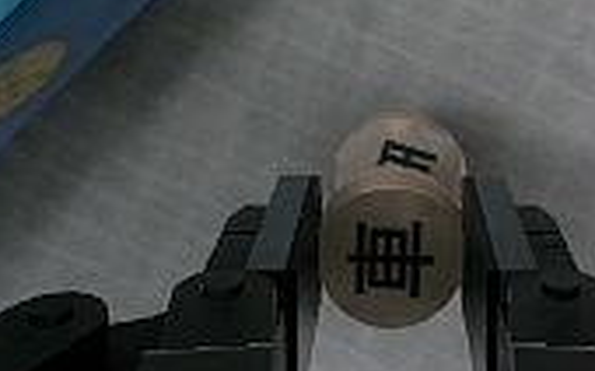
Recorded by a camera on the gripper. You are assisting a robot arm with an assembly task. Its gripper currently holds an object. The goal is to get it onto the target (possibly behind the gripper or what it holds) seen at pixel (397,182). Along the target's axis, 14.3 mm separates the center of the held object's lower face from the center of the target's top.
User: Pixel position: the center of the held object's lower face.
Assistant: (391, 232)
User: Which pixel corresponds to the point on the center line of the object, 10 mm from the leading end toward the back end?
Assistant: (391, 257)
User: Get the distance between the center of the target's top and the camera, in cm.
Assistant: 18.0 cm
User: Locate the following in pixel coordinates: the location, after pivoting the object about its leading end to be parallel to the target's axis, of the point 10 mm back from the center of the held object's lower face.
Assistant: (387, 248)
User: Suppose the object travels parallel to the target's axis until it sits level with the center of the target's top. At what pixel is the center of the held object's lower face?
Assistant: (396, 212)
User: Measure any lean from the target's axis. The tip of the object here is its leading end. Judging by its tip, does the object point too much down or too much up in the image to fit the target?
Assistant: up
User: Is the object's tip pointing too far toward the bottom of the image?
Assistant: No
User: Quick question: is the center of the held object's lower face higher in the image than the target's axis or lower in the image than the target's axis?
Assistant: Lower
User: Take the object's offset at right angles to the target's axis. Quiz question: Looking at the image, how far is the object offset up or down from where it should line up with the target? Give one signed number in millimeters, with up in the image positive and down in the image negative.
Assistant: -5.6 mm
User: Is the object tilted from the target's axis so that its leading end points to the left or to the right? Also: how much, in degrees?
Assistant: Left, 4°
